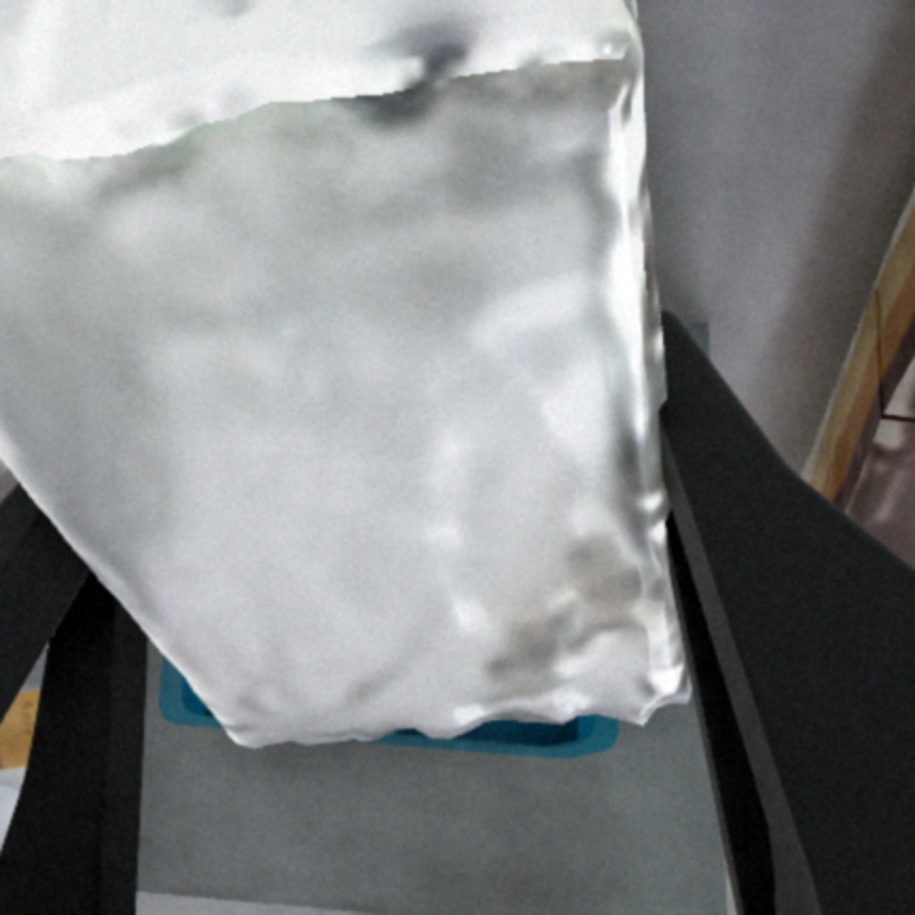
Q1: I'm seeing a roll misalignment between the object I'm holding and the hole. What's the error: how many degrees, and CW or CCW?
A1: 6° CCW

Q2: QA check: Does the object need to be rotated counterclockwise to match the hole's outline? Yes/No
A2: No

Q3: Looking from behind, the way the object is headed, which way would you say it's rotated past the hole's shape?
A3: Counterclockwise.

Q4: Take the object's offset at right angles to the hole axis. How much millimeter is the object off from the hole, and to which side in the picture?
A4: 8.6 mm to the right

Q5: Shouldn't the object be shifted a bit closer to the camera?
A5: No

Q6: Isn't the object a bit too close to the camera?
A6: Yes

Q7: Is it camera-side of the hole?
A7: Yes.

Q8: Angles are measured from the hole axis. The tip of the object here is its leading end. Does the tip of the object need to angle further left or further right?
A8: Further left
